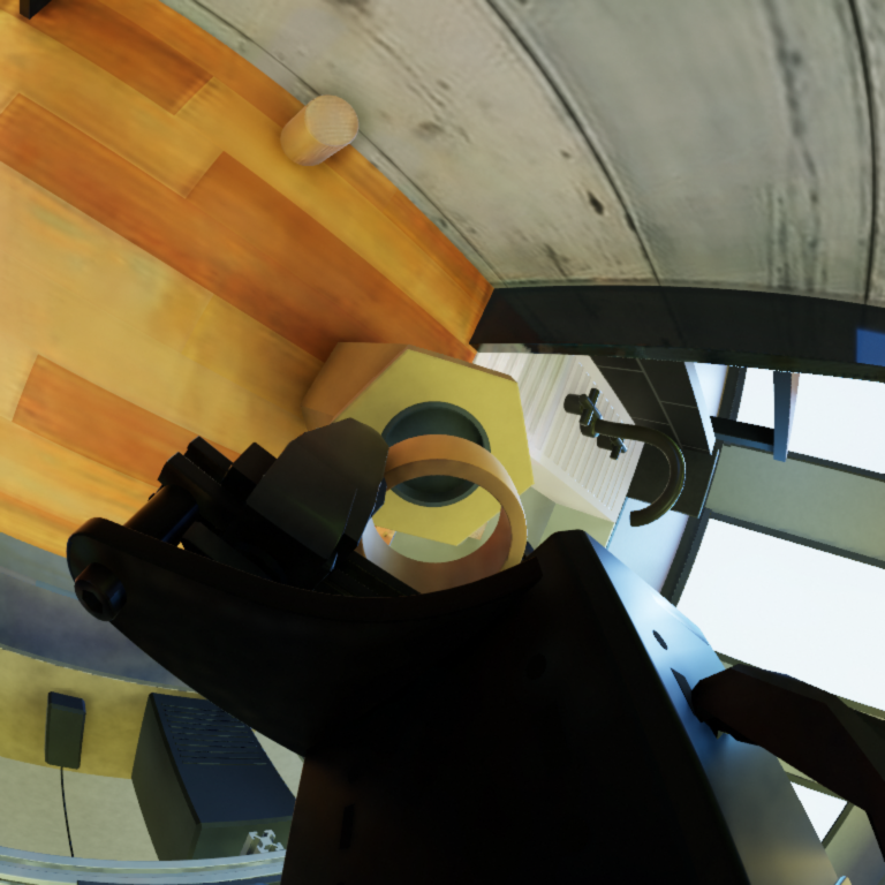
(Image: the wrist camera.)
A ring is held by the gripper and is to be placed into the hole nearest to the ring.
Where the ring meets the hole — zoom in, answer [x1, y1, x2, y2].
[270, 310, 600, 640]
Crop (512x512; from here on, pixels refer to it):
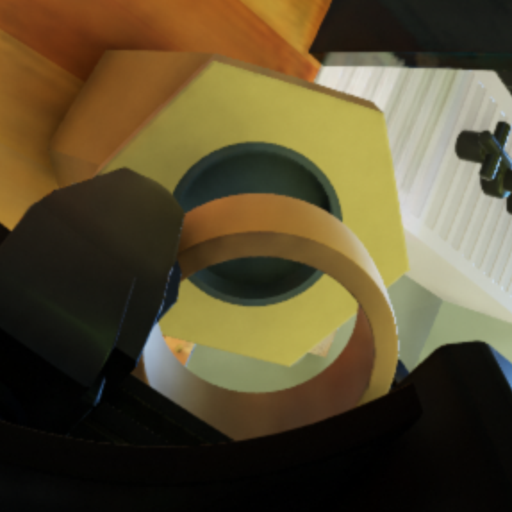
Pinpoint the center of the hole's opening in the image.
(254, 228)
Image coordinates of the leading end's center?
(257, 310)
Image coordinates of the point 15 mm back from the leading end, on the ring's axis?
(258, 361)
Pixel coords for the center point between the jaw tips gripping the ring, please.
(250, 320)
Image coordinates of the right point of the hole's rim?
(334, 223)
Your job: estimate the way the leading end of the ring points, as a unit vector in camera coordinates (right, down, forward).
[-0.03, -0.35, 0.94]
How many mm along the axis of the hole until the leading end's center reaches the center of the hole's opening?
68.8 mm
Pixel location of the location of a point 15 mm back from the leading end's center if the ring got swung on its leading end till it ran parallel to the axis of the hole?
(260, 361)
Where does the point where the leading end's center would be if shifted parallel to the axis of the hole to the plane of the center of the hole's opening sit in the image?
(250, 179)
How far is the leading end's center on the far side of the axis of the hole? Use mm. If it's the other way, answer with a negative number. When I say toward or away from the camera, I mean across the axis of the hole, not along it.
-13.4
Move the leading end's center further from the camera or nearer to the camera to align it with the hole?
further
